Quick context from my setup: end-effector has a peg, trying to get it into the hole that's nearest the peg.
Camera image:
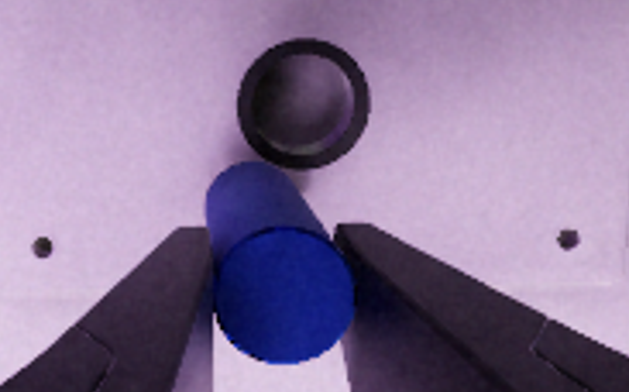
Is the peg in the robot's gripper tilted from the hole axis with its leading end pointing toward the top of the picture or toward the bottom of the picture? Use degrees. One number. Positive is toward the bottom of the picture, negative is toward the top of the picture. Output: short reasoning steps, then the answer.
Leading end at [252, 207]
30 mm back along its center line: [268, 253]
If it were straight, that would be at [268, 266]
The difference has a component of 13.3 px toward the top of the picture
At about 7.16 px/mm, that's 13.3 / 7.16 = 1.9 mm
Its rear end leans asin(1.9 / 30) = 4° that way, so its leading end points toward the bottom of the picture
Answer: +4

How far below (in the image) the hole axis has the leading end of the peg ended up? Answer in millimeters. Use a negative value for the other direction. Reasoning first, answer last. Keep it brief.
Leading end at [252, 207], hole at [303, 105]
Gap along the axis ≈ 2.8 mm
Pushed straight in, it lands at [250, 203]
Its miss has a component of 98.3 px toward the bottom of the picture
Scale that way ≈ 5.79 px/mm
Offset = 98.3 / 5.79 = 17.0 mm
Answer: +17.0

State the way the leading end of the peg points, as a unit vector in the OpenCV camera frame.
[0.04, -0.14, 0.99]

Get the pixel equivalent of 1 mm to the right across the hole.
6.0

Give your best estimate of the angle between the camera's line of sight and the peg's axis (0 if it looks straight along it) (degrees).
12
